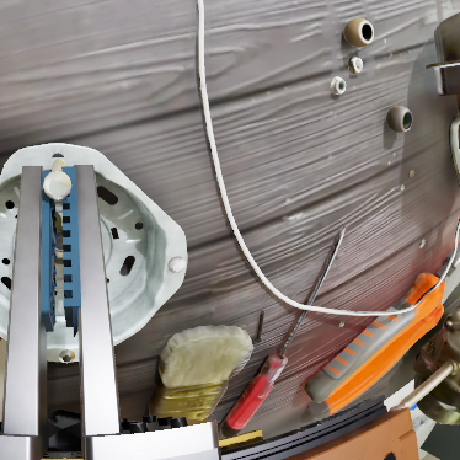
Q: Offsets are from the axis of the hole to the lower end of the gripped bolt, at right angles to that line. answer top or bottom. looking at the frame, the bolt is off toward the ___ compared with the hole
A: top
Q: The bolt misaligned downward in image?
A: No
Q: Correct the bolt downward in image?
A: Yes
